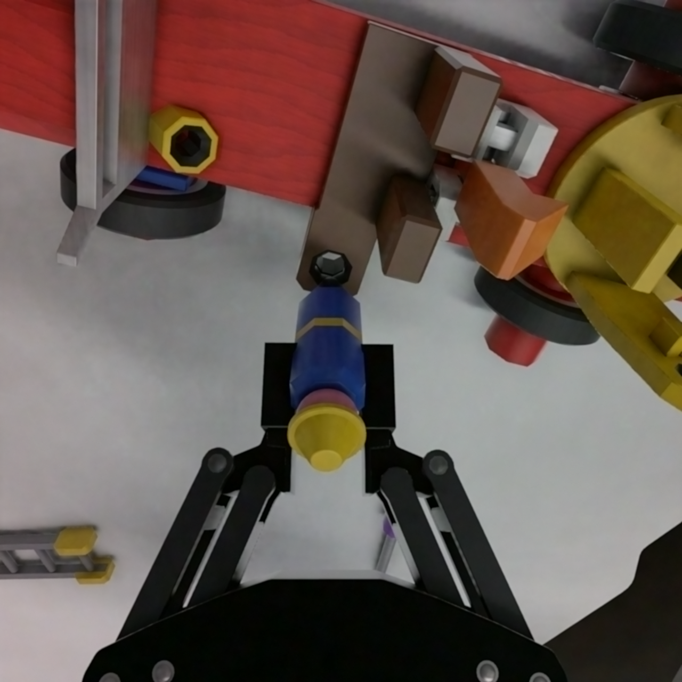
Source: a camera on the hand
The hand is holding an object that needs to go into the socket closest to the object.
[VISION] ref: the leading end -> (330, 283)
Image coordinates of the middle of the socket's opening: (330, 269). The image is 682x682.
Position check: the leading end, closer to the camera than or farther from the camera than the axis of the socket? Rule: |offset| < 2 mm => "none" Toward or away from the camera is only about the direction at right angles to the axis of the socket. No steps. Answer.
farther

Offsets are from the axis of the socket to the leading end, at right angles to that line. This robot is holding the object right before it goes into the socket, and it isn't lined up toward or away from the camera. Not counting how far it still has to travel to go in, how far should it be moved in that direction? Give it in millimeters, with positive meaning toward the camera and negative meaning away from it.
+3 mm

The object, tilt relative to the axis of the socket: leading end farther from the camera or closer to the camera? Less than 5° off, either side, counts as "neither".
neither

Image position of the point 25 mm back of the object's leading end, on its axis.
(329, 332)

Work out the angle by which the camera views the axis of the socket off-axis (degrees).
28

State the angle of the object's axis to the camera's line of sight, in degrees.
29

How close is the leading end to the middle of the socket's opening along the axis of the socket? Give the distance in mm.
2 mm

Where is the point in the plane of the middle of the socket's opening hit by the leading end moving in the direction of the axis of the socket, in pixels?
(330, 279)

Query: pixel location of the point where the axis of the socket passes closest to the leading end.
(330, 273)

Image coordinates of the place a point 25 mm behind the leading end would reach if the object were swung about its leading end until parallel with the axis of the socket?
(328, 332)
